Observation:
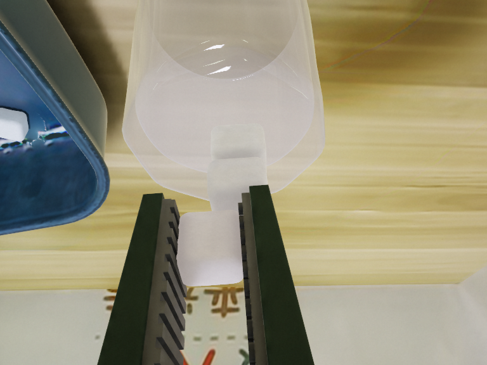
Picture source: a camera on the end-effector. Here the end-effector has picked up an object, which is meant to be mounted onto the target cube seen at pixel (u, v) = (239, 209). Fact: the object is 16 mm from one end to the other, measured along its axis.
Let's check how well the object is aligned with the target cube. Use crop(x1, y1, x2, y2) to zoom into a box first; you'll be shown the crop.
crop(110, 140, 310, 340)
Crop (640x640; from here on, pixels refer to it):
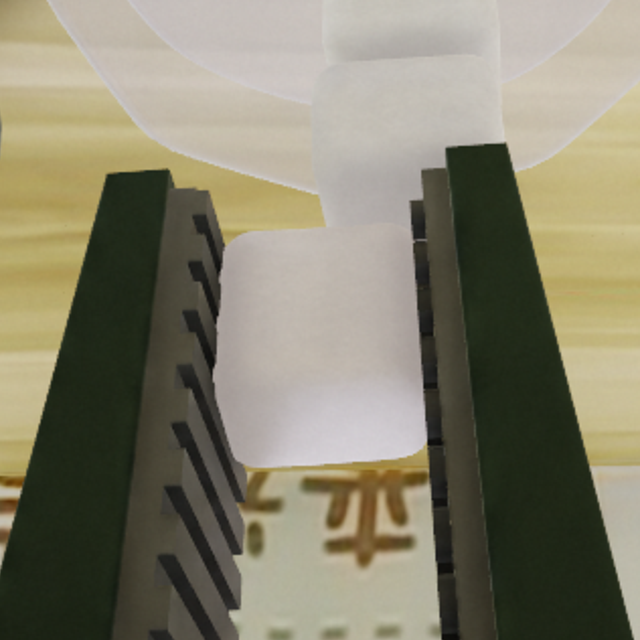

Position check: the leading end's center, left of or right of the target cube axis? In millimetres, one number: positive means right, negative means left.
-7.6

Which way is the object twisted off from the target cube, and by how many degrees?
Clockwise, 3°

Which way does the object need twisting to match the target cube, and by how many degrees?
Counterclockwise, 3°

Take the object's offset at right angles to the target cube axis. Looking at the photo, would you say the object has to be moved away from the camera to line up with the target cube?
No

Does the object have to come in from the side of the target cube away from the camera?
Yes

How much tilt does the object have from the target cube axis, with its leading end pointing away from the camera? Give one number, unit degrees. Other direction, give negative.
+3

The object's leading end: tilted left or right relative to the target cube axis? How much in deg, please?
Left, 1°

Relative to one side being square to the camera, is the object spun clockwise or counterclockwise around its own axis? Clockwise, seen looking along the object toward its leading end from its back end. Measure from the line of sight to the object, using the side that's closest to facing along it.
Counterclockwise
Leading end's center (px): (325, 259)
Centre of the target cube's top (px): (414, 221)
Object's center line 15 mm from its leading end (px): (326, 422)
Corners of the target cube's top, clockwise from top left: (315, 175), (502, 162), (501, 261), (337, 273)
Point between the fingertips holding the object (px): (323, 282)
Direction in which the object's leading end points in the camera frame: [-0.07, -0.75, 0.66]
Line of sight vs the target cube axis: 56°
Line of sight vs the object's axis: 55°
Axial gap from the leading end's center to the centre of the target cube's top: 2.5 mm
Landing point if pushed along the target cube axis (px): (325, 234)
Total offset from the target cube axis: 7.8 mm
